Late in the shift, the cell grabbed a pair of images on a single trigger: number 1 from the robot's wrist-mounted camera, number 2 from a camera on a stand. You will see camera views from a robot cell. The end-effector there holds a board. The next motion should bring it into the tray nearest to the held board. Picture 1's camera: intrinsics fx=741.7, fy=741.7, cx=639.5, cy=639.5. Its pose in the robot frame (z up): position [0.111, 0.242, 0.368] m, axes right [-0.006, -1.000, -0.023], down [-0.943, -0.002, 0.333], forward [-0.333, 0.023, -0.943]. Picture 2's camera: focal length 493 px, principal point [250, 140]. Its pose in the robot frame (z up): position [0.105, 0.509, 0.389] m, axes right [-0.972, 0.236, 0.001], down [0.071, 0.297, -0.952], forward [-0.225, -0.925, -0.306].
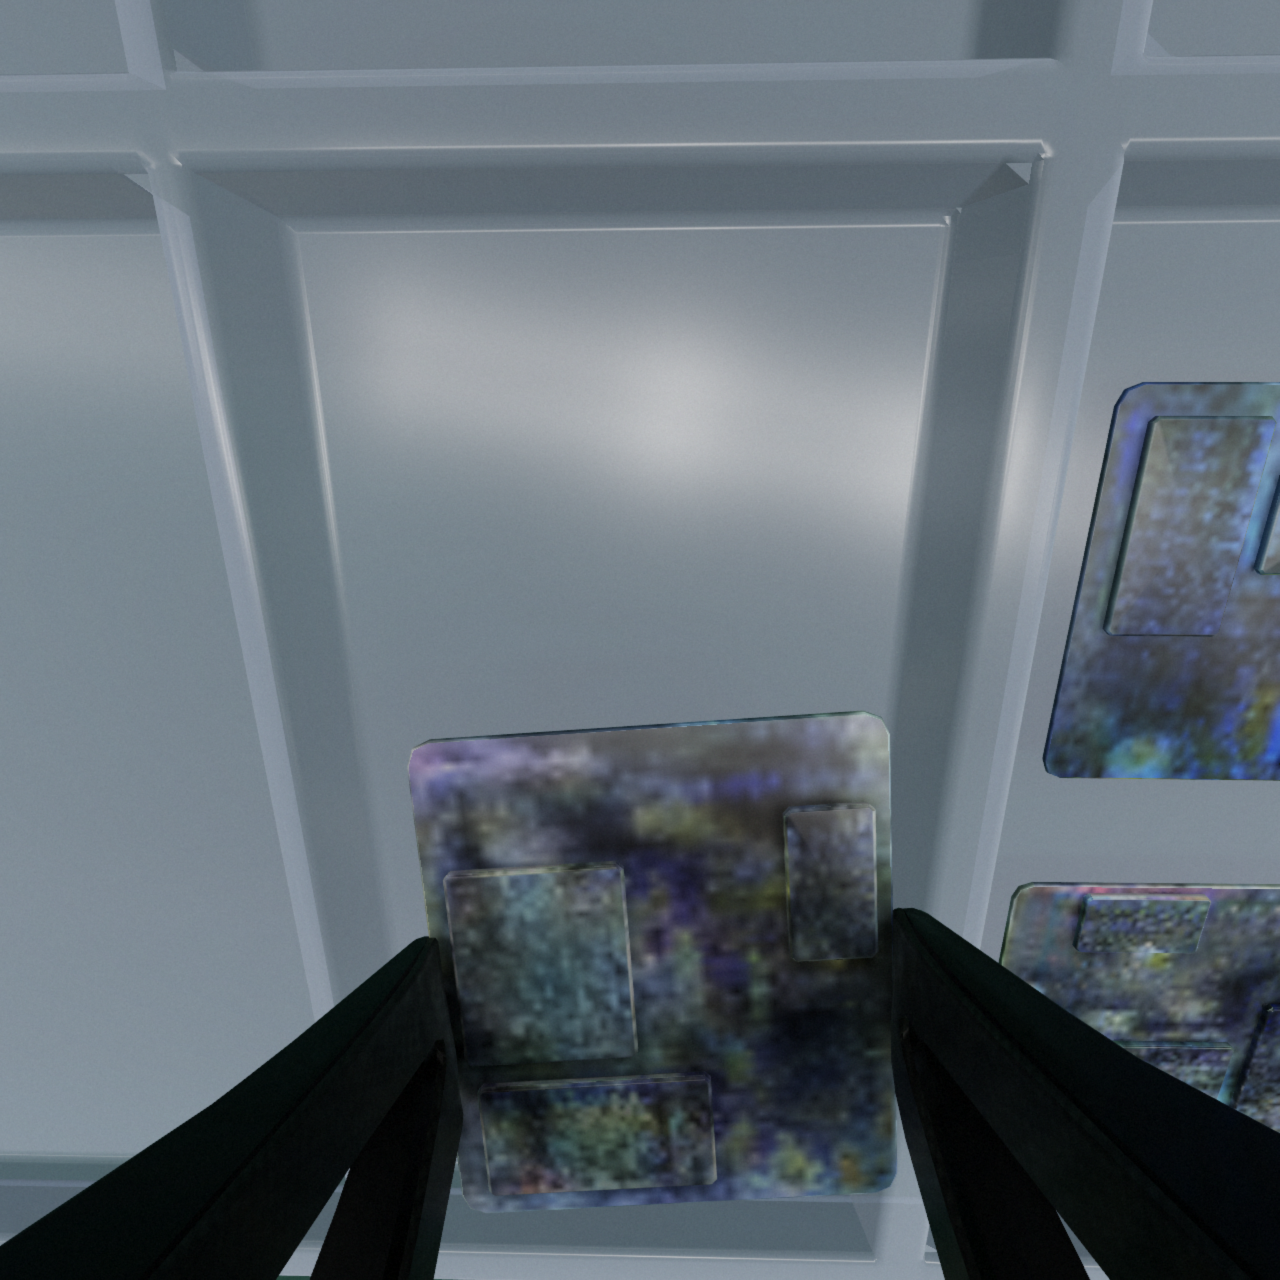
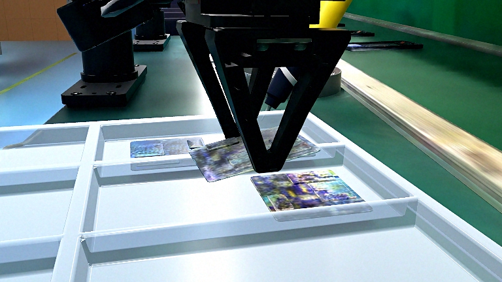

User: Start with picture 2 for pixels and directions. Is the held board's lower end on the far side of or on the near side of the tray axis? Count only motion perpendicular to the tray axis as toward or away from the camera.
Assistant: Far side
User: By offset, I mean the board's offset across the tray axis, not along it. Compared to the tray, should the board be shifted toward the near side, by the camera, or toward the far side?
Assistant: Toward the near side, 7.7 mm.
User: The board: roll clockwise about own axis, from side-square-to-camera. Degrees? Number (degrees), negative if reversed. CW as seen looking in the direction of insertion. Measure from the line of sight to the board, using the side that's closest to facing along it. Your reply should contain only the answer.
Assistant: -14
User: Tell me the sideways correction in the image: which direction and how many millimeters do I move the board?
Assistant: Left, 5.9 mm
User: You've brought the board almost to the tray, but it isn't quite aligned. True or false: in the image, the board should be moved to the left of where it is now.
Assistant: True
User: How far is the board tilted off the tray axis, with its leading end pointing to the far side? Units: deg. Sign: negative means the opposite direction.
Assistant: 2
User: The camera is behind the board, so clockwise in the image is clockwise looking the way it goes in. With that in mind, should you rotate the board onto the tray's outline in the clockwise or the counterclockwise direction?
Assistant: Rotate it in the clockwise direction.
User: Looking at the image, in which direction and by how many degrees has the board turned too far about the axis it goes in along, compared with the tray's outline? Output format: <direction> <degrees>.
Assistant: counterclockwise 4
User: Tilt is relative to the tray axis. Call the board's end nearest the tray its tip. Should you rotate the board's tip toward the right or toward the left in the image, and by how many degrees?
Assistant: Toward the left, 10°
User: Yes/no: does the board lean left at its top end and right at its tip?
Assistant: yes
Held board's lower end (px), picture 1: [663, 974]
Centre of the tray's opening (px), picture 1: [619, 855]
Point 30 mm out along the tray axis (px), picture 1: [605, 1029]
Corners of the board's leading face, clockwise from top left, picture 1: [405, 740], [887, 708], [895, 1185], [465, 1208]
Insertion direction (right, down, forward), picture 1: [0.02, -0.33, 0.94]
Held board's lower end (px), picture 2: [250, 151]
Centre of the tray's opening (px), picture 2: [241, 179]
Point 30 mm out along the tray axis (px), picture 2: [240, 130]
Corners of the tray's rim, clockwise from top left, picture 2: [92, 164], [345, 144], [415, 196], [80, 231]
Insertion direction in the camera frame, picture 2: [0.00, 0.95, 0.31]
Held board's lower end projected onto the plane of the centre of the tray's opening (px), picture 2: [250, 174]
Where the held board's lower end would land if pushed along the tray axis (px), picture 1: [662, 899]
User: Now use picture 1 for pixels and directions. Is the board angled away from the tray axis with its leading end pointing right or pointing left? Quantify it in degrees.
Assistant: 0°
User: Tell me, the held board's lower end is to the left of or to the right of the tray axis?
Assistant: Right
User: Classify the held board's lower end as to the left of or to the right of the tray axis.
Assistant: Right
